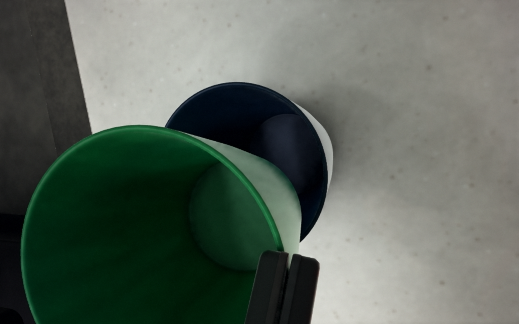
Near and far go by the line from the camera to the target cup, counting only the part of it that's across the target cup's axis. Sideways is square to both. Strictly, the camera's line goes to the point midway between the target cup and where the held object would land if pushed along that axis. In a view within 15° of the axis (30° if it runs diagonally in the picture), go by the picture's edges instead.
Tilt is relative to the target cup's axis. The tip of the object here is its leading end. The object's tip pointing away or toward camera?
away

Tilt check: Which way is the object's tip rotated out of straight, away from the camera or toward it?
The tip is rotated 3° away from the camera.

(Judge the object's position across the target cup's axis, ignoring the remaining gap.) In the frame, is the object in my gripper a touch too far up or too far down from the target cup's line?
down

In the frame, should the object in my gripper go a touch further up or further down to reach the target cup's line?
up

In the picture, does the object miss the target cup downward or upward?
It misses downward in the picture.
